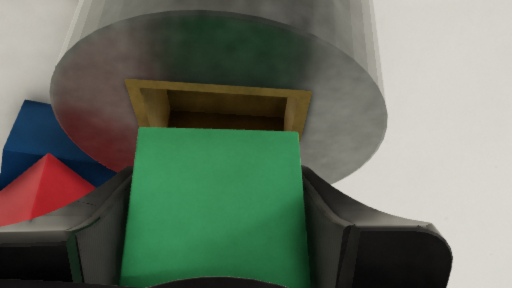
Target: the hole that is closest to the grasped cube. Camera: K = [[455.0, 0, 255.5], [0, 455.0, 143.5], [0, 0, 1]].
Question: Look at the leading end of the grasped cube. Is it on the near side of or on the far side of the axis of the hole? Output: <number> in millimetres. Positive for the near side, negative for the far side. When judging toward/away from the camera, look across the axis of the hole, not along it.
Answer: 1
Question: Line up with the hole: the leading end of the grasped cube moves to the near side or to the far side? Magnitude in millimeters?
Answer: far side, 1 mm
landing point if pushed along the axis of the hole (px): [221, 134]
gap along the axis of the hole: 13 mm
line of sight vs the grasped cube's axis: 62°
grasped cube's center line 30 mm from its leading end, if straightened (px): [209, 247]
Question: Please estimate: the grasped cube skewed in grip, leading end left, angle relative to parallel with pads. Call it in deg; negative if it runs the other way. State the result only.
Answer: 0
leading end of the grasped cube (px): [218, 166]
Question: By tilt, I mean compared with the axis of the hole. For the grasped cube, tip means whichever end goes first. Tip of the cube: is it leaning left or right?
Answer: Left.
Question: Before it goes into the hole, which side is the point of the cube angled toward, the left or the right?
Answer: It's angled toward the left.
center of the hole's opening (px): [220, 135]
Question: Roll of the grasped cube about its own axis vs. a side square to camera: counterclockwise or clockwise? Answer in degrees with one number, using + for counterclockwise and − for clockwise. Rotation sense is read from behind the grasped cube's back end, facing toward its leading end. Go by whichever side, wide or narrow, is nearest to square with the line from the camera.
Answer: 0
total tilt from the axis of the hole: 4°
